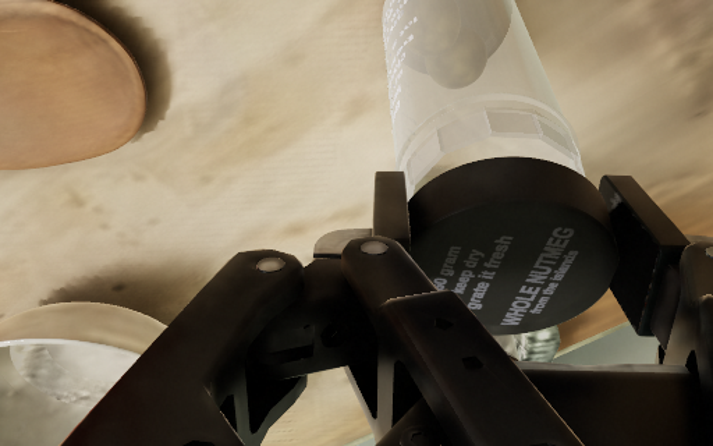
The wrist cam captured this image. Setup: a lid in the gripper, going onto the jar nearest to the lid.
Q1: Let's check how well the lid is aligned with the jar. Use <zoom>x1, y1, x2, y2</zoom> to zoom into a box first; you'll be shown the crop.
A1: <zoom>370, 80, 670, 380</zoom>
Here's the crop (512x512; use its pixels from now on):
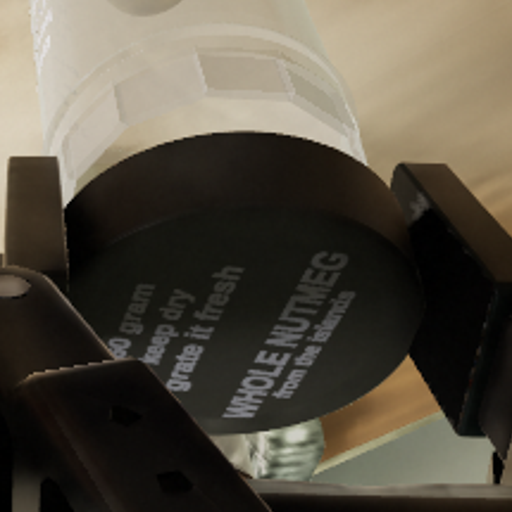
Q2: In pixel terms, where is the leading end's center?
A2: [222, 261]
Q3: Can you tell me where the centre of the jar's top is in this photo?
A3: [213, 217]
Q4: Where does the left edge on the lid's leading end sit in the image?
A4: [50, 293]
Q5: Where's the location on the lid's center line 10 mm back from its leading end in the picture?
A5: [229, 316]
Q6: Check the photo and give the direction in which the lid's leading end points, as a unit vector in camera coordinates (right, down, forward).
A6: [0.04, -0.74, 0.67]
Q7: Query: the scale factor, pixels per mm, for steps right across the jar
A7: 7.3
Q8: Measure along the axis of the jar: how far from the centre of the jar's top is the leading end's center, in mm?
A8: 2.9 mm
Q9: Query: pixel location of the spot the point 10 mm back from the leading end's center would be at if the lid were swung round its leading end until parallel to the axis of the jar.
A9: [236, 312]
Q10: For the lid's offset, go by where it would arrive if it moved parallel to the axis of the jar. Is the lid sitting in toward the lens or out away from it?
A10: out
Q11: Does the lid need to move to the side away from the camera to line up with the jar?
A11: No
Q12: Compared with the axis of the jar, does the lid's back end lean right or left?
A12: Left
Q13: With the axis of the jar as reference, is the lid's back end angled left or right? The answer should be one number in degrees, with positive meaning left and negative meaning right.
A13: 6
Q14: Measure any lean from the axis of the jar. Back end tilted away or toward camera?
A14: away
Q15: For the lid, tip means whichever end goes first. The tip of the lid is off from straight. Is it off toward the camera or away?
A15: toward
